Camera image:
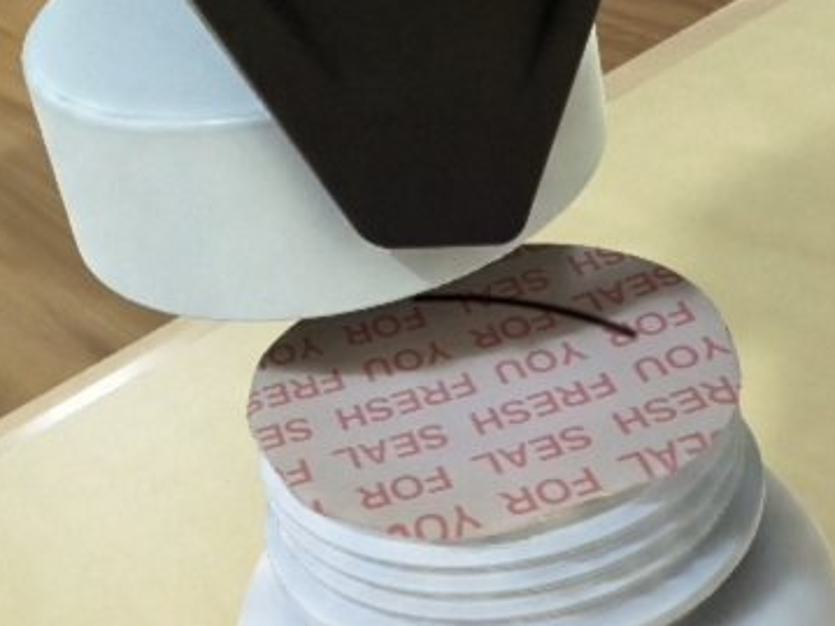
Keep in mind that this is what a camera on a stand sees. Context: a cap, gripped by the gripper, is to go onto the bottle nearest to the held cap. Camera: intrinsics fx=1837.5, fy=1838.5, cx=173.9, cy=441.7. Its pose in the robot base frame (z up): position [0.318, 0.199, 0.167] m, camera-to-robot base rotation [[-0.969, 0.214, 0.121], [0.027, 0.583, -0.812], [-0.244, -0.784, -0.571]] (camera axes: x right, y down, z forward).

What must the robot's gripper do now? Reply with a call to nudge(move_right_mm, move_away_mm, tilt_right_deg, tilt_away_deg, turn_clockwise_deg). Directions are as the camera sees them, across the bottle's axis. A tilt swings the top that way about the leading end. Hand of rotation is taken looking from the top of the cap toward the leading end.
nudge(7.8, -21.8, 0, 0, 0)

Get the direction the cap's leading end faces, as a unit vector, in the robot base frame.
[0.00, 0.00, -1.00]

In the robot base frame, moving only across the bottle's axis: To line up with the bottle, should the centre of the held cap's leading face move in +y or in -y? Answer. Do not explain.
+y

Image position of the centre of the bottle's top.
(480, 376)

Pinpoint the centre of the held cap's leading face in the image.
(334, 169)

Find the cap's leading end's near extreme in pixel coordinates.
(357, 312)

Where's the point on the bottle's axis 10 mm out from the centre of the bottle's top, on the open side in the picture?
(459, 264)

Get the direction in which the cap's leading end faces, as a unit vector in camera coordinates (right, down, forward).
[0.25, 0.78, 0.57]

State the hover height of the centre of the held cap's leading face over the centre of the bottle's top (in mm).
8.1 mm

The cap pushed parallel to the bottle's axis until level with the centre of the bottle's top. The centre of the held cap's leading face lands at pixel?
(353, 252)

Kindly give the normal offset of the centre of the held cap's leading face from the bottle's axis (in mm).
23.1 mm
